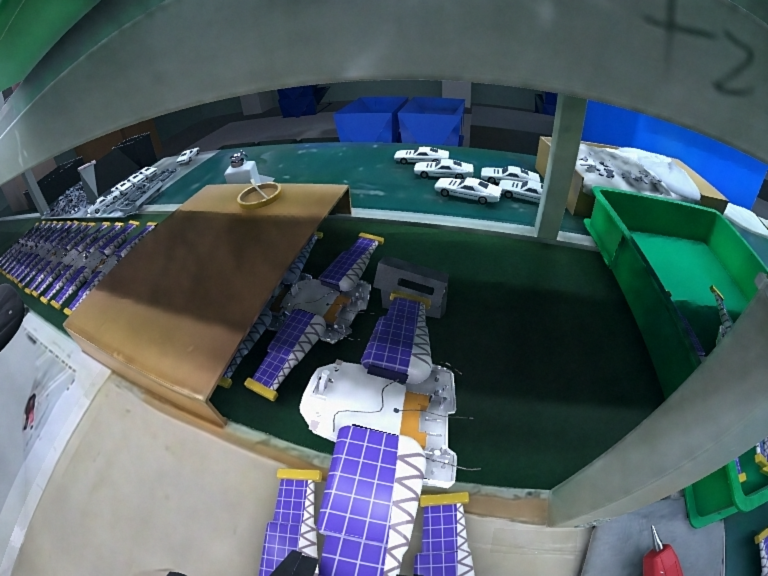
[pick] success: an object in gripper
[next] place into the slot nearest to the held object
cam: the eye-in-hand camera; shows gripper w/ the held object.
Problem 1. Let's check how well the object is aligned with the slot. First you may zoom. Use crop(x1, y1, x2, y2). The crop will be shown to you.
crop(340, 250, 470, 380)
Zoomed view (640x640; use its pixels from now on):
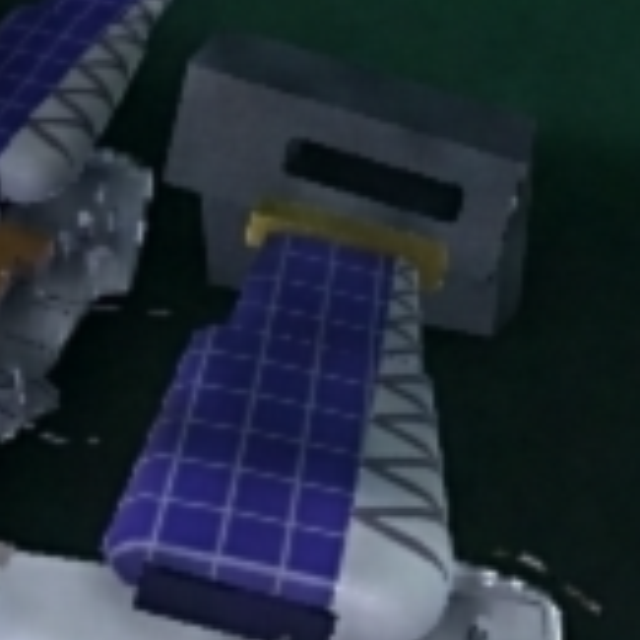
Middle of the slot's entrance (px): (373, 180)
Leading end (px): (349, 232)
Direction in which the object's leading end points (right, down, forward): [0.14, -0.44, 0.89]
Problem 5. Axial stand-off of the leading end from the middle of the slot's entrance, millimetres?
Can't tell exactly at this size: about 1 to 39 mm. A closer look would help.
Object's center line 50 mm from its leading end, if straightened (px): (302, 339)
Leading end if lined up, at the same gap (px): (347, 239)
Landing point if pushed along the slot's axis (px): (375, 174)
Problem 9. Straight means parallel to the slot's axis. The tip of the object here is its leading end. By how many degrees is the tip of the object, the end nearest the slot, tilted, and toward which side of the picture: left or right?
7° to the left
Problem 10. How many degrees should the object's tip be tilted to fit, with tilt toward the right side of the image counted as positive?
7°
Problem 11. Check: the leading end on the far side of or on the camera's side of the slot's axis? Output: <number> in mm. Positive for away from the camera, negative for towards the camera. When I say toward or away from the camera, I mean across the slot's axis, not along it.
-1.6
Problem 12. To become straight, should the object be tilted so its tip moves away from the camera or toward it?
It should be tilted so its tip moves away from the camera.
